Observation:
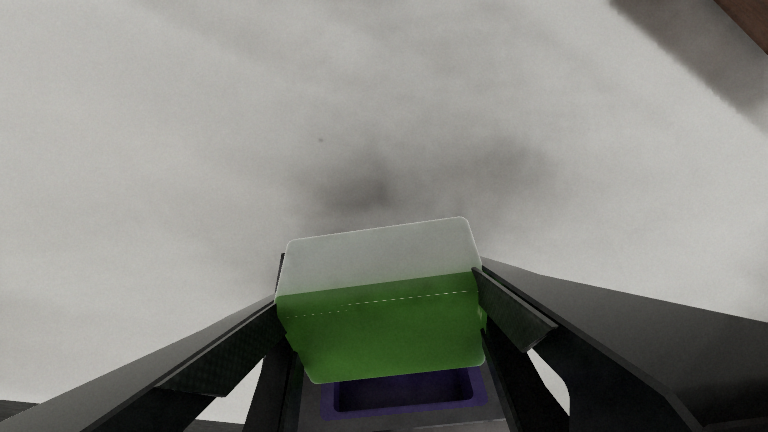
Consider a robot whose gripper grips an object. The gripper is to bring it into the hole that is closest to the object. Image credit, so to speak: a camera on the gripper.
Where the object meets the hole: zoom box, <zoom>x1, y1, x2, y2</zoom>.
<zoom>230, 142, 520, 432</zoom>
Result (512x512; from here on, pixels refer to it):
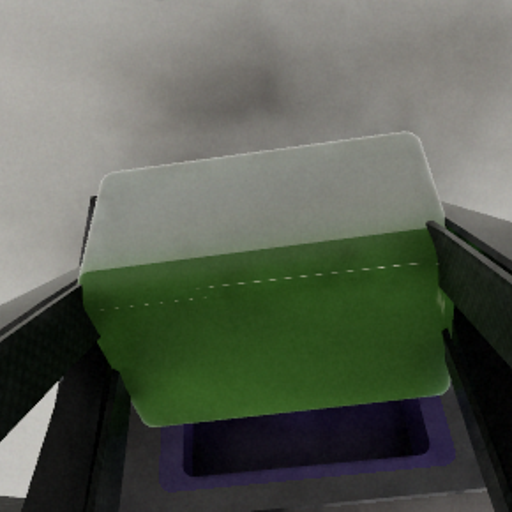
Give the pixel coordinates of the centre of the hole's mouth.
(301, 402)
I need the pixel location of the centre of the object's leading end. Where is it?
(290, 346)
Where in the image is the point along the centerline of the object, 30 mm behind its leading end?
(265, 238)
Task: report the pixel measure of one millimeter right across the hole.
4.4
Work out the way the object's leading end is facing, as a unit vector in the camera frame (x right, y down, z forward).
[0.15, 0.76, 0.64]
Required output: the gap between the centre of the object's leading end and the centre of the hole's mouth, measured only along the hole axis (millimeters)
36.9 mm
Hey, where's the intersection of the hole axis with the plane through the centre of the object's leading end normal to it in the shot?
(301, 310)
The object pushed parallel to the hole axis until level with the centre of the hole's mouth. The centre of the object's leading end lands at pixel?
(292, 436)
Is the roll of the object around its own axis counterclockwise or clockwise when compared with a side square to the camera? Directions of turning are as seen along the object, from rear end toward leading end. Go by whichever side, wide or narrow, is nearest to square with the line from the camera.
Clockwise
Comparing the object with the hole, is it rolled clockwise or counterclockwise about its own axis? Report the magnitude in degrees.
Clockwise, 2 deg
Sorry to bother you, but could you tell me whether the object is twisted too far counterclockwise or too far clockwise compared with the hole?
Clockwise
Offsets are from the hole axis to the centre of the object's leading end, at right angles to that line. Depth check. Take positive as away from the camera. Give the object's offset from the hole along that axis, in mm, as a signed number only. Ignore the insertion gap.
-7.7
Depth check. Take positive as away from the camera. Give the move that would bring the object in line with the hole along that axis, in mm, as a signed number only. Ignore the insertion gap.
+7.7
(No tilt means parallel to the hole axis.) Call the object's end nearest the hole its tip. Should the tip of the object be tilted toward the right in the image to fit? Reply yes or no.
no
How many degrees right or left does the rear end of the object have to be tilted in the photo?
7° right.
